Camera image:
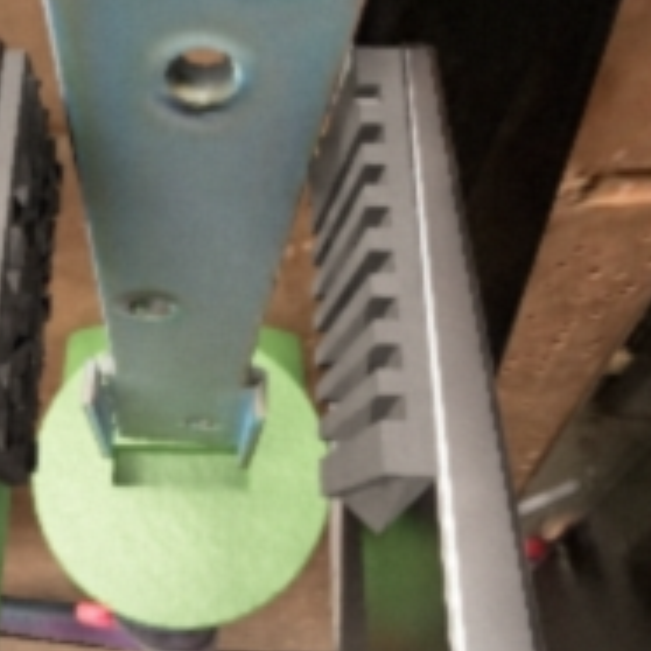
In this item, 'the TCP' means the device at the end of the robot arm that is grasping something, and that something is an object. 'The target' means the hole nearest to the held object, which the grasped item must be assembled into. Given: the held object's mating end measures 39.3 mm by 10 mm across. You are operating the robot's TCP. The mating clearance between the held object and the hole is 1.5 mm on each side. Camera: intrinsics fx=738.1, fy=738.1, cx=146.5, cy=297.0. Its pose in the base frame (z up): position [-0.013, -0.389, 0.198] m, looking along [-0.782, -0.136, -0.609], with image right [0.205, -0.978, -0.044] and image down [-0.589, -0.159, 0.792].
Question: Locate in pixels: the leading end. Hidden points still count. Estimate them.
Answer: [176, 447]

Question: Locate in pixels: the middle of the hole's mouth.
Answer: [180, 466]

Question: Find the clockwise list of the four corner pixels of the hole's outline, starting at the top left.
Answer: [113, 444], [248, 446], [249, 488], [111, 486]

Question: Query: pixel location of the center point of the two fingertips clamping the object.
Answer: [194, 117]

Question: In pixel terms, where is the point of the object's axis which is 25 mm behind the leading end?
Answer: [177, 423]

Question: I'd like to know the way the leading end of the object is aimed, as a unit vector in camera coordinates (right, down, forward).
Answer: [0.03, 0.41, 0.91]

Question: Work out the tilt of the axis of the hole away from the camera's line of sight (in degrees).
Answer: 9°

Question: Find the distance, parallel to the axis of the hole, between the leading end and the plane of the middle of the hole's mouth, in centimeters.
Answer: Hard to tell when looking along the axis: probably 2.30 to 4.70 cm. A look from the side would help.

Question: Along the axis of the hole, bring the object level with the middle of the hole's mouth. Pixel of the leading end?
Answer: [178, 465]

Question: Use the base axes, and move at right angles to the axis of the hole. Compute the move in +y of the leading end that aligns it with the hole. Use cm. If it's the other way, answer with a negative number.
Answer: -0.06

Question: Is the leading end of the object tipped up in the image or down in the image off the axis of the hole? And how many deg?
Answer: down, 2°

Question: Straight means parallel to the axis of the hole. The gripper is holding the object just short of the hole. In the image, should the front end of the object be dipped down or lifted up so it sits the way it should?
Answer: up

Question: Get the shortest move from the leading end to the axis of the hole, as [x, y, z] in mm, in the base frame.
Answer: [0.1, -0.6, 0.1]

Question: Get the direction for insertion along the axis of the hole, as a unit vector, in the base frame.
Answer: [-0.93, -0.24, -0.27]

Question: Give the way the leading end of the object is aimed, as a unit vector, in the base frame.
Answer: [-0.95, -0.22, -0.23]

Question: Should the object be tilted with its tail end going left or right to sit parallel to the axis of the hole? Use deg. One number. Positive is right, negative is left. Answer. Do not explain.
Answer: -1

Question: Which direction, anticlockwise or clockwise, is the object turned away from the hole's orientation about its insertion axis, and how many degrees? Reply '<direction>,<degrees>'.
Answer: clockwise,3

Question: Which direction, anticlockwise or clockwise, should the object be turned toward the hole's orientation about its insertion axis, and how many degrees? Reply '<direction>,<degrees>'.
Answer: anticlockwise,3
